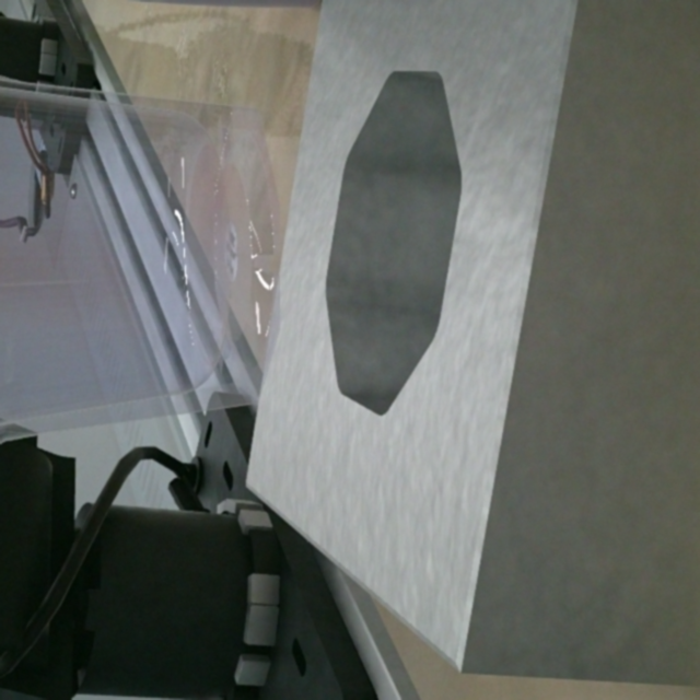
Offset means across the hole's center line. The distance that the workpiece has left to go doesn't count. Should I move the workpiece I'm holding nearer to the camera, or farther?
I should move it farther.

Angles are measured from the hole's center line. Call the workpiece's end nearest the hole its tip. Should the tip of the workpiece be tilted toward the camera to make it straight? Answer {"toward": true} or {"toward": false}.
{"toward": false}

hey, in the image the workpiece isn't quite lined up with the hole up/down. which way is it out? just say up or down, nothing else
down

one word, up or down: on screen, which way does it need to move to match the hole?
up

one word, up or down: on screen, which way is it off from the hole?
down

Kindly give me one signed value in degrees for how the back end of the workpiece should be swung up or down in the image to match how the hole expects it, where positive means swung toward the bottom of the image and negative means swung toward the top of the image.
-9°

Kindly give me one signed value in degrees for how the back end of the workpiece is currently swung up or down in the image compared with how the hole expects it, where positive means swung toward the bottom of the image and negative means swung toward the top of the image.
+9°
